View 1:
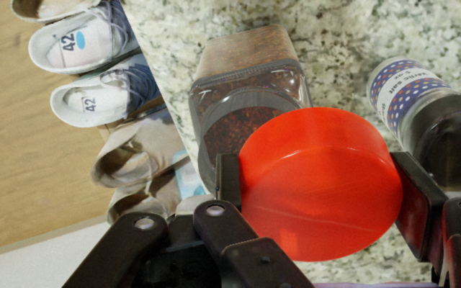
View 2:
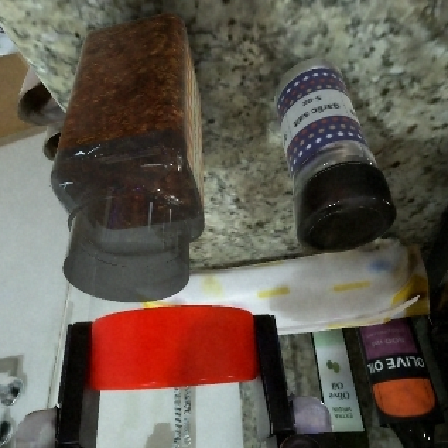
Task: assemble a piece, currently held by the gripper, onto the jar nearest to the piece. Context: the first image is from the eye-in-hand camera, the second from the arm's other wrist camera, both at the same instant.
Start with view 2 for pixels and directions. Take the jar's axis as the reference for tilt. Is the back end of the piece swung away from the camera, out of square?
Yes
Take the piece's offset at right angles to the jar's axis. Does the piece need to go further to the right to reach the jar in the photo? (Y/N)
N
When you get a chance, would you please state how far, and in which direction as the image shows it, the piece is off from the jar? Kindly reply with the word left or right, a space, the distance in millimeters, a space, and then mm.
right 18.0 mm
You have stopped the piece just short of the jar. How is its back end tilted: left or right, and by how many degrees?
Right, 4°
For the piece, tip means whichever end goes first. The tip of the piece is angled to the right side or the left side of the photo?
It is angled to the left side.
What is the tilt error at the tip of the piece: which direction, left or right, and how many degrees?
Left, 4°
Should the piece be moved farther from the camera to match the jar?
Yes
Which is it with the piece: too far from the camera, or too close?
Too close to the camera, 10.9 mm.
